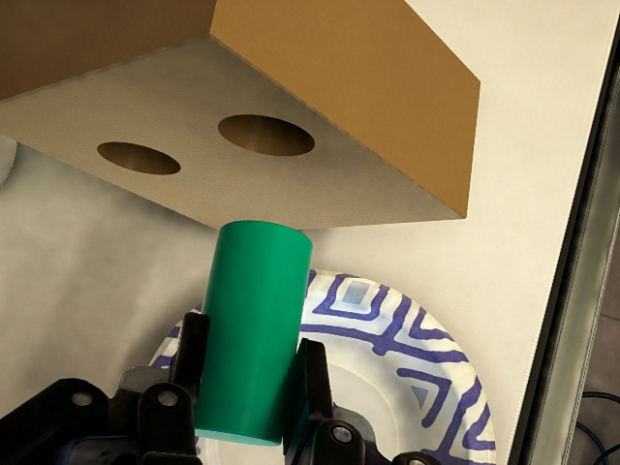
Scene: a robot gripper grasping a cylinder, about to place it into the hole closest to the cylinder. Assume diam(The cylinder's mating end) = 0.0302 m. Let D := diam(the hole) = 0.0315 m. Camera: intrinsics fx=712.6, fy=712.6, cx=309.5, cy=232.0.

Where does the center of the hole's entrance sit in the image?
[266, 136]

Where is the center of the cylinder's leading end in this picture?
[266, 238]

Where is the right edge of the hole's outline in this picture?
[314, 146]

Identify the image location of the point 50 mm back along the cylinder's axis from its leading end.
[237, 398]

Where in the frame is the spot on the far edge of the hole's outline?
[263, 154]

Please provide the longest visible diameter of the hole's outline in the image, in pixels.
99 px

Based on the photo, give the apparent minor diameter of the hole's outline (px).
38 px

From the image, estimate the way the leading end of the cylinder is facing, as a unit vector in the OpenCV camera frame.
[0.14, -0.92, 0.36]

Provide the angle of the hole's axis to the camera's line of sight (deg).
68°

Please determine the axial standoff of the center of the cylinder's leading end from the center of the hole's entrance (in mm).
32 mm

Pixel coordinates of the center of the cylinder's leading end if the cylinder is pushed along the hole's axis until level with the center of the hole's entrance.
[283, 143]

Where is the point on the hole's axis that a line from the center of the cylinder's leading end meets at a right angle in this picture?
[248, 232]

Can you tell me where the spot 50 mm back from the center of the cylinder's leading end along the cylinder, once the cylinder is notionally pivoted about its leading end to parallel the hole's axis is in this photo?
[236, 399]

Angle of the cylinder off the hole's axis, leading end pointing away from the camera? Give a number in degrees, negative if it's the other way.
6

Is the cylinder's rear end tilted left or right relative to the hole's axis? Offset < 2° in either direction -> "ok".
ok

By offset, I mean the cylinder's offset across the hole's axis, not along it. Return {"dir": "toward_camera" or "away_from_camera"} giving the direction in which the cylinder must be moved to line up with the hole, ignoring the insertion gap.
{"dir": "toward_camera"}

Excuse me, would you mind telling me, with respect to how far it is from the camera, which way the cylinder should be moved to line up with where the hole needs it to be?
Nearer the camera

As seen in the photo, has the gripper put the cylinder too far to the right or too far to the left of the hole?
It has put it too far to the right.
